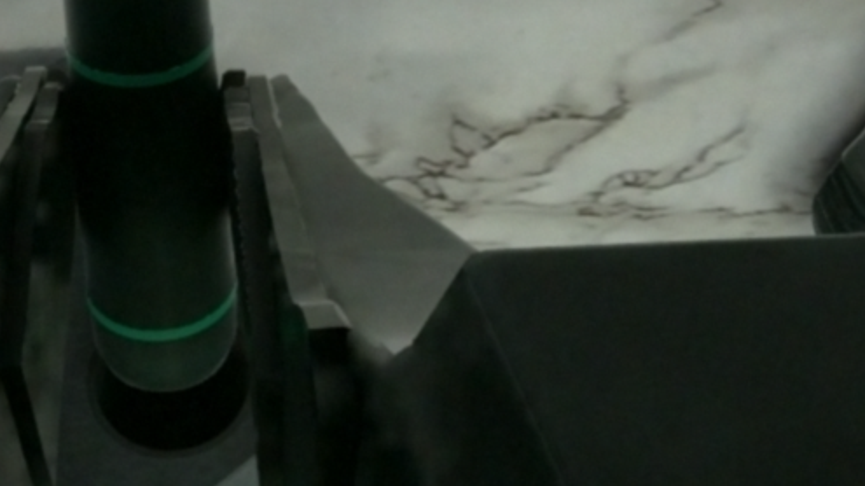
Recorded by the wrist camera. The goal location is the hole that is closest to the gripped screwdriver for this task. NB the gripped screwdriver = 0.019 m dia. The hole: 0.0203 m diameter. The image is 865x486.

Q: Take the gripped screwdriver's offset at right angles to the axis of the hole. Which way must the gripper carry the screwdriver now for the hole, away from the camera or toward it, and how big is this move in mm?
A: Toward the camera, 3.1 mm.
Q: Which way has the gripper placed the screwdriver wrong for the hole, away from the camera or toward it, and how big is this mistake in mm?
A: Away from the camera, 3.1 mm.
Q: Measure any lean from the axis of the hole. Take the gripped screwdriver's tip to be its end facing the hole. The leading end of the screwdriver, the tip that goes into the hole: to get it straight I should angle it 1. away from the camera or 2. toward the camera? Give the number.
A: 1
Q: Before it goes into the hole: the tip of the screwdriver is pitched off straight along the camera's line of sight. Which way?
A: Toward the lens
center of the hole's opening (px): (172, 377)
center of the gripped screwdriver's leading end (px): (167, 347)
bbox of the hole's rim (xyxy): [94, 309, 249, 450]
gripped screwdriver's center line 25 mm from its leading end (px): (154, 203)
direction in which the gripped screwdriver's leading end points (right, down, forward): [0.03, 0.82, 0.57]
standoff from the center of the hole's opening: 2.2 mm
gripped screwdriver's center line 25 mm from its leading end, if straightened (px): (157, 242)
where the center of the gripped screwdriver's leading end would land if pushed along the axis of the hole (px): (167, 355)
